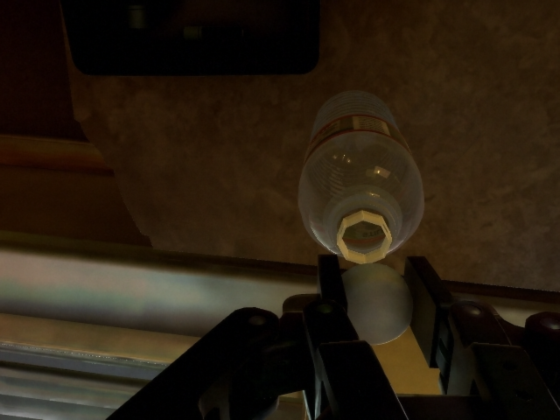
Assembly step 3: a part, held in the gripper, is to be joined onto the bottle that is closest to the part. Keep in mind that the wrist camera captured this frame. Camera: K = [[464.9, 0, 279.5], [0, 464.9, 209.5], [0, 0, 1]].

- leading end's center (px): (369, 297)
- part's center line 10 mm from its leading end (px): (374, 311)
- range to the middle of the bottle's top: 19.9 cm
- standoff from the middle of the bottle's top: 3.11 cm
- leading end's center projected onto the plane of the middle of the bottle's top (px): (365, 255)
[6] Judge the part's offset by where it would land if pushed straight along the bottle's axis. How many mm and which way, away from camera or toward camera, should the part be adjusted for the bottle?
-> 6.3 mm toward the camera.
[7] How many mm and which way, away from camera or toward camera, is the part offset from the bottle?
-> 6.3 mm away from the camera.
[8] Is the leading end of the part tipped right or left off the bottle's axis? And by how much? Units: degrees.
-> left, 6 degrees
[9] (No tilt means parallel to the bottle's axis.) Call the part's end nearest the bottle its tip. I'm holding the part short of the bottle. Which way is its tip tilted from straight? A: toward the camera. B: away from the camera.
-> B
